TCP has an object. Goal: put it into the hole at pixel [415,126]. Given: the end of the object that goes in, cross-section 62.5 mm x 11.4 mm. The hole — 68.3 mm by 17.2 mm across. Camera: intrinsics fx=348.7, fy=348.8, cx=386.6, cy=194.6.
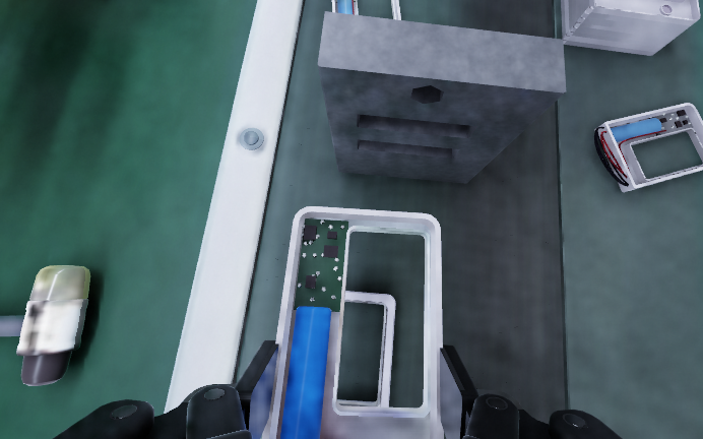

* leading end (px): x=368, y=213
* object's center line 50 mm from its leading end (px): x=360, y=333
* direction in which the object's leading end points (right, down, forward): [0.04, -0.95, 0.32]
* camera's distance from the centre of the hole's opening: 20.7 cm
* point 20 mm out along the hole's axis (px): x=413, y=159
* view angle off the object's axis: 74.5°
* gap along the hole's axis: 59.7 mm
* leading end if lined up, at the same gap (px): x=409, y=228
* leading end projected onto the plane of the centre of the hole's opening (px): x=379, y=93
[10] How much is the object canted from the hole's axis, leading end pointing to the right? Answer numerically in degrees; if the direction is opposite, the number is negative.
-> -1.6
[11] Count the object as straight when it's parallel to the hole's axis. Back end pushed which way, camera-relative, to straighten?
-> Away from the camera.
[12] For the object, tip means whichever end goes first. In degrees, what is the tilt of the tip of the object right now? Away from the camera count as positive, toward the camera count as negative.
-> +4.3°
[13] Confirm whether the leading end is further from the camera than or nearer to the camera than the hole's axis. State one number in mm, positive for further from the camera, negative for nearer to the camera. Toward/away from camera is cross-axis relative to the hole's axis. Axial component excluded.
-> -34.5
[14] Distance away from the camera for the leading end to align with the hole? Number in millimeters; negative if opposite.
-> 34.5
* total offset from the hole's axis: 40.1 mm
